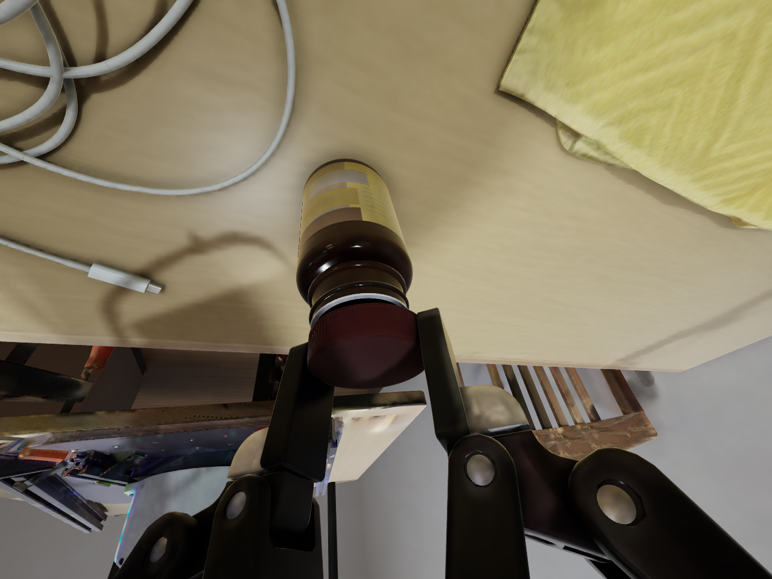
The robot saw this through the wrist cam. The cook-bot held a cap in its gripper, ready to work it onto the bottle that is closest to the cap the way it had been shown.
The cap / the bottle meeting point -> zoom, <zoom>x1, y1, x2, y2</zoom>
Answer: <zoom>240, 210, 460, 430</zoom>
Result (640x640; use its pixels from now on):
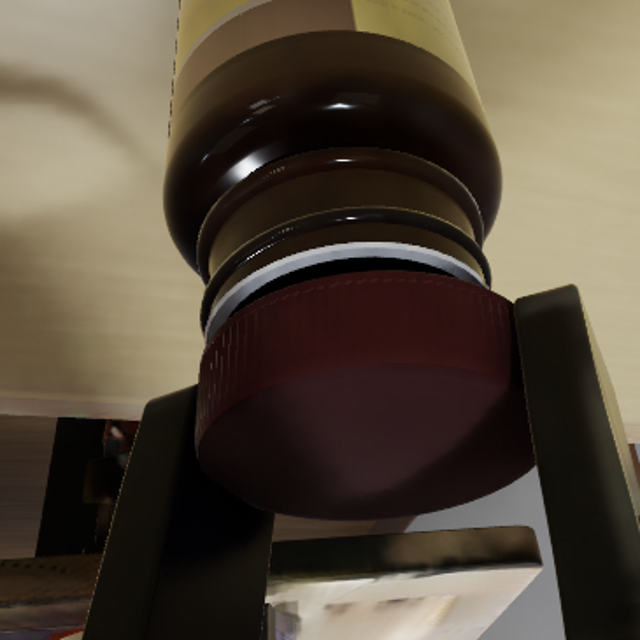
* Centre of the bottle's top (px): [354, 340]
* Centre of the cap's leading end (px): [375, 373]
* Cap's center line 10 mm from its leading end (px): [379, 450]
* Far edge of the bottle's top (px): [364, 411]
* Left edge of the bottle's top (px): [206, 361]
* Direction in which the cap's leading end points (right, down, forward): [-0.09, -0.76, 0.65]
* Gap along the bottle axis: 3.1 mm
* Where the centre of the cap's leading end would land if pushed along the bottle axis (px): [372, 352]
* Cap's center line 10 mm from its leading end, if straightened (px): [385, 449]
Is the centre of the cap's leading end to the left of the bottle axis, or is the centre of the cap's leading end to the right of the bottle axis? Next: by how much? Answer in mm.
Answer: Right, 1.9 mm
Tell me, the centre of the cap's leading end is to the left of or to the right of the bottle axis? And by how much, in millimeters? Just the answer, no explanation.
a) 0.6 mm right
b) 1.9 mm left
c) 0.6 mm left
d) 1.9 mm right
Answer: d
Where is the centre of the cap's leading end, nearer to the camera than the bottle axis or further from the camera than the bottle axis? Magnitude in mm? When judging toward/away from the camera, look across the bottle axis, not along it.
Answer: Further, 3.0 mm
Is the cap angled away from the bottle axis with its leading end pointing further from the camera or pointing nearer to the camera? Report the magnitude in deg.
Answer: 0°
